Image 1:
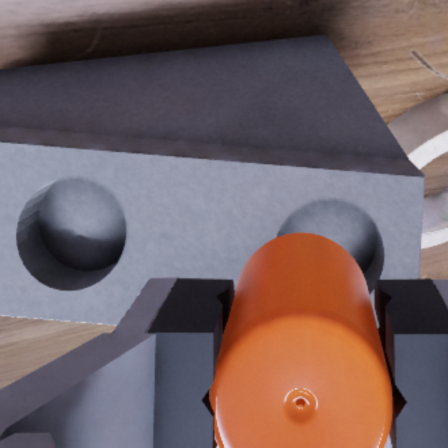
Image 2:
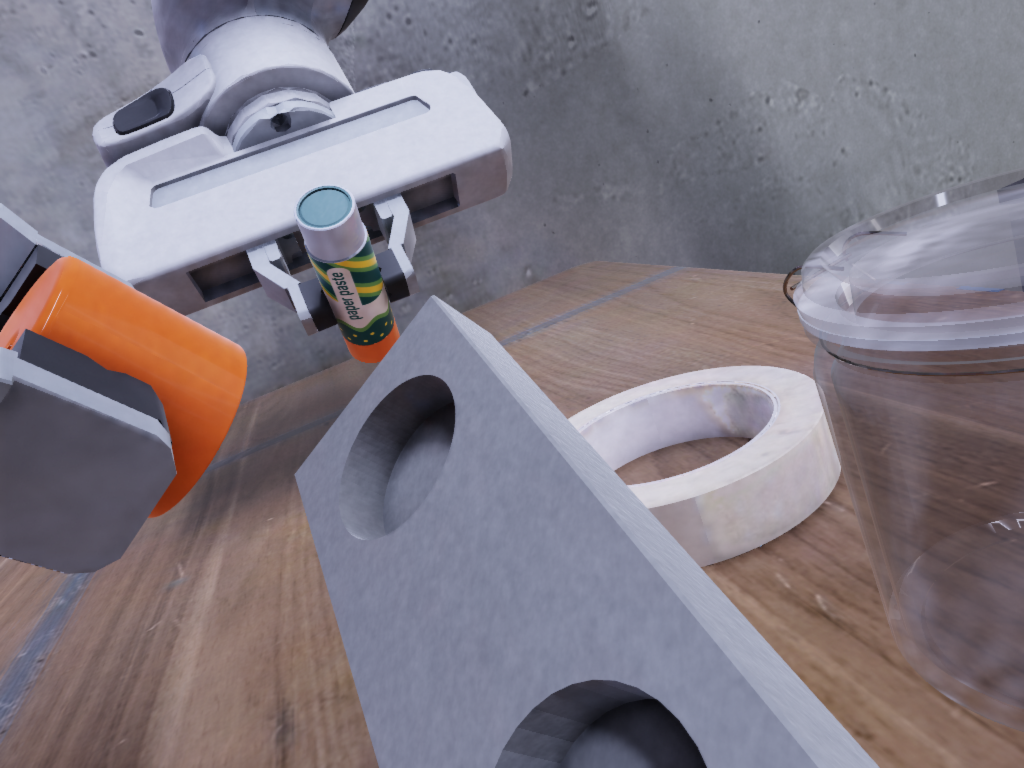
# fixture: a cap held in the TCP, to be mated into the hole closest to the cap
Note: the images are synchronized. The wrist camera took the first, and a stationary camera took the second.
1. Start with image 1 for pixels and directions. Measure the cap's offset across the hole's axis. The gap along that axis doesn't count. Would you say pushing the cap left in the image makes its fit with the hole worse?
Yes
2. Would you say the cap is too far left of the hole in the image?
Yes
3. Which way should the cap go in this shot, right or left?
It should go right.
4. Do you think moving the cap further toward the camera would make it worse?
Yes
